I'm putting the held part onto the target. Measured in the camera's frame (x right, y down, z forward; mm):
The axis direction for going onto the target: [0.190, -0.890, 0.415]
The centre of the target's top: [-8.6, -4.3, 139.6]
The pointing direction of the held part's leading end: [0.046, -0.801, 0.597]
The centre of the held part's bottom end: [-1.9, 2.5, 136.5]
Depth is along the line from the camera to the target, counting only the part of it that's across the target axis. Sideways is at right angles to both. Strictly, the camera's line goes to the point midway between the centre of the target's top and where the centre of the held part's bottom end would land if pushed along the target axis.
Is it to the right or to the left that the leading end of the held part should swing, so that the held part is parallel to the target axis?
Right
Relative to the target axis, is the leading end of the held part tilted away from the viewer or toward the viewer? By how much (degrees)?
Away, 13°
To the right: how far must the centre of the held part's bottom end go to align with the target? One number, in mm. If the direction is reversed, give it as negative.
-7.9
